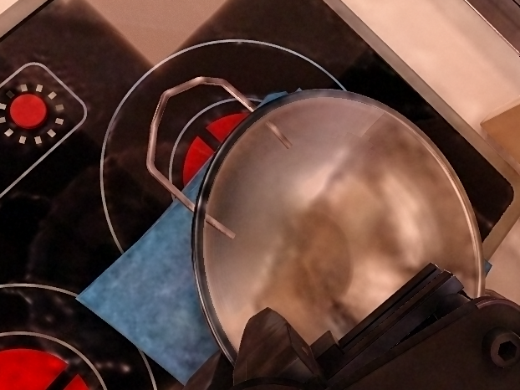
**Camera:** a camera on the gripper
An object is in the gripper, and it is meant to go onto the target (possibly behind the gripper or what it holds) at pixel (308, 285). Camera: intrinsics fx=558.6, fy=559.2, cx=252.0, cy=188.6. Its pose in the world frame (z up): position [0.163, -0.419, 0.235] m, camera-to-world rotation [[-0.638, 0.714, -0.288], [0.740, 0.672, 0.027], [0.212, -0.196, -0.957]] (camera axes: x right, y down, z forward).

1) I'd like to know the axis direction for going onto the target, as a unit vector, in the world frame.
[0.00, 0.00, -1.00]

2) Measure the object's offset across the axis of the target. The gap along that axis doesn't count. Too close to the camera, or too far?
Too close.

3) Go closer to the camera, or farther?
Farther.

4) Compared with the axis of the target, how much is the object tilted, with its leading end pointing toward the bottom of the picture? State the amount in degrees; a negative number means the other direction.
1

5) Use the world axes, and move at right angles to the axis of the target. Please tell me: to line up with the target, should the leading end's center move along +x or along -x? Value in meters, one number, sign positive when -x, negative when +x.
-0.0037

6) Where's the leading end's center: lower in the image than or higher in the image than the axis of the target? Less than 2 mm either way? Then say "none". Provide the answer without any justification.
Higher

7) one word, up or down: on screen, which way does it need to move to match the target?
down

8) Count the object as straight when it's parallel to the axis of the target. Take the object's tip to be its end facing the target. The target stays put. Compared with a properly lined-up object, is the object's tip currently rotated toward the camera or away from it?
The tip is rotated 12° toward the camera.

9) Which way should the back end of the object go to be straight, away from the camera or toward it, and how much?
Toward the camera, 12 degrees.

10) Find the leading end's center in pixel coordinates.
(307, 261)

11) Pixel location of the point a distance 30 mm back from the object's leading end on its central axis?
(359, 248)

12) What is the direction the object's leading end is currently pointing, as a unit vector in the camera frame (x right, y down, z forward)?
[-0.41, 0.23, 0.88]

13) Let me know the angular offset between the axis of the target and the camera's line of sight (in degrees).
18°

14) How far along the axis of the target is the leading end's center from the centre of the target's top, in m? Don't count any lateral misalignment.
0.0097 m

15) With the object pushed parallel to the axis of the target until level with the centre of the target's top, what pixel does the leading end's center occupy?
(299, 263)

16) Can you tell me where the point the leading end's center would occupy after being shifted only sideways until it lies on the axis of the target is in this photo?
(317, 284)
